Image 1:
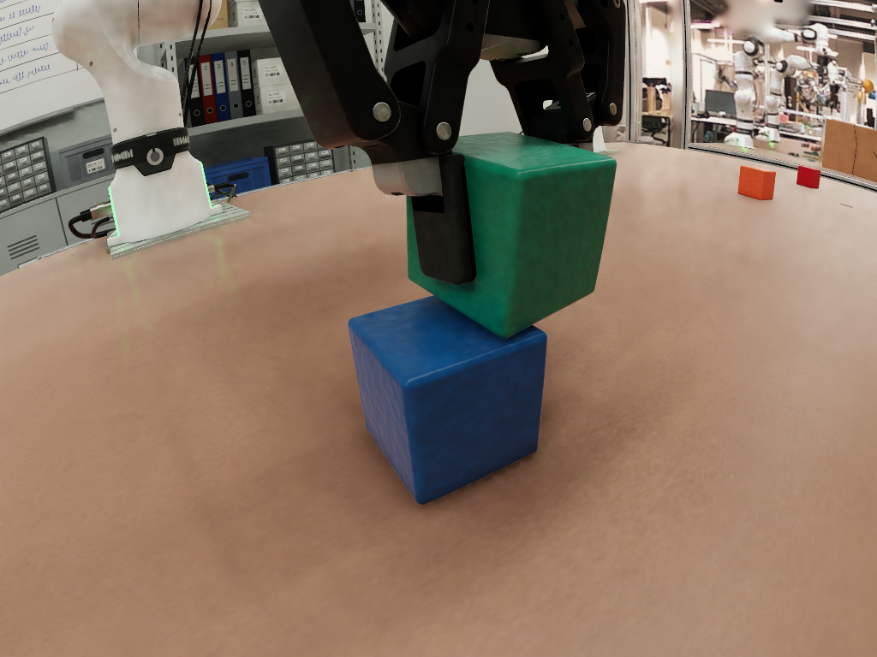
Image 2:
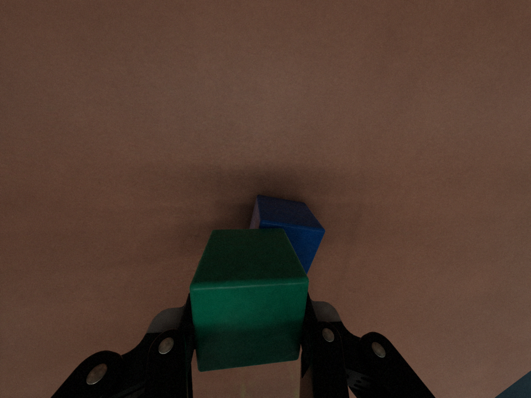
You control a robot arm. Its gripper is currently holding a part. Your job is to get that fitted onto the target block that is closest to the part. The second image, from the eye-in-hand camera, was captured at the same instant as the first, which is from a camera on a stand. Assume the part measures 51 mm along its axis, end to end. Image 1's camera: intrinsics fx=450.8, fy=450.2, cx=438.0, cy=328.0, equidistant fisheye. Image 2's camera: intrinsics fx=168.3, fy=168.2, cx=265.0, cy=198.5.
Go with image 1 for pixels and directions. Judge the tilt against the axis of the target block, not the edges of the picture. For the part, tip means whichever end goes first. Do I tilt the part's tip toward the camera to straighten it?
Yes.
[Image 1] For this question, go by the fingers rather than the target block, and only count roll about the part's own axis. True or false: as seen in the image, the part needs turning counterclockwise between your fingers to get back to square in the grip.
False
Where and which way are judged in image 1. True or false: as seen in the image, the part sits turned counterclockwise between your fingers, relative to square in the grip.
True
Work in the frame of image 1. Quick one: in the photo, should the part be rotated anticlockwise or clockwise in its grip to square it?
It should be rotated clockwise in its grip.
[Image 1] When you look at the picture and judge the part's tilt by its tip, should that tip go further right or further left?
The tip should go further right.
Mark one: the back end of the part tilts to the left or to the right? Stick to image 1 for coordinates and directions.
right
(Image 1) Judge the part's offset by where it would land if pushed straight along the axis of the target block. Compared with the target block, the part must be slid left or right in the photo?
Left
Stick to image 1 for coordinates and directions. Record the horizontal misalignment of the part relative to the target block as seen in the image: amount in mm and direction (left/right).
20.6 mm right
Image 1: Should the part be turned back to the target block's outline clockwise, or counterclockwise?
clockwise
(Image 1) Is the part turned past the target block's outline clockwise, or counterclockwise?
counterclockwise
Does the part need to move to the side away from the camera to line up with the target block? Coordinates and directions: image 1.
No
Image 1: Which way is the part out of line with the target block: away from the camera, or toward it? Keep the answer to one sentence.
It is out of line away from the camera.
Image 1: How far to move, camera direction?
20.3 mm toward the camera.
